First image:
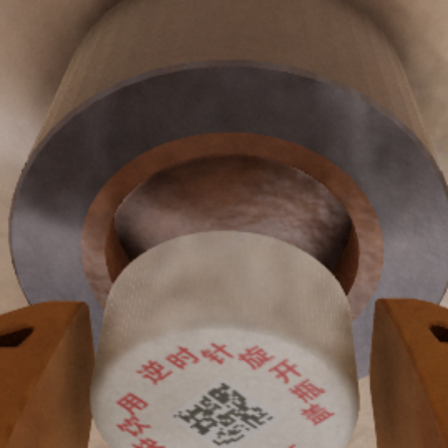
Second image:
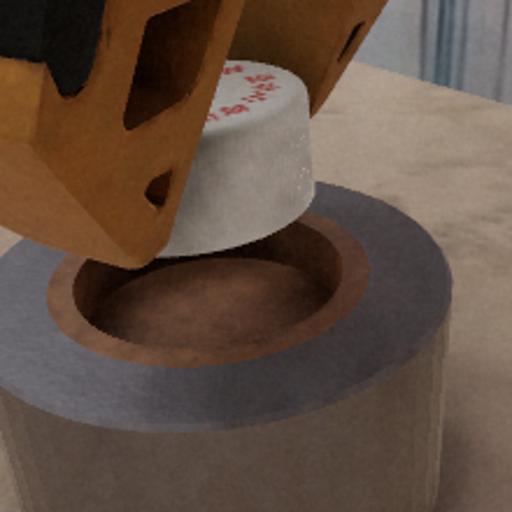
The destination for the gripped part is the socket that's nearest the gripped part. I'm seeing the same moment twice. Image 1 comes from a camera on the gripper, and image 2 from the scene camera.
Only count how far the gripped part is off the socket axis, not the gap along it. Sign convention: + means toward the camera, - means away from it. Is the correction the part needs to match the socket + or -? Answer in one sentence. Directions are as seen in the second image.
The correction is +.
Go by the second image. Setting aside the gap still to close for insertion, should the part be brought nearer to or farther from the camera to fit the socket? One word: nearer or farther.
nearer
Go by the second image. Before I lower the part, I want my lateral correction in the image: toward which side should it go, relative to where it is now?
The right.
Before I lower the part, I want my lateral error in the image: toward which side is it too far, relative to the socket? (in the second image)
The left.
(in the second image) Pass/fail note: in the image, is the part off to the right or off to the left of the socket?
Off to the left
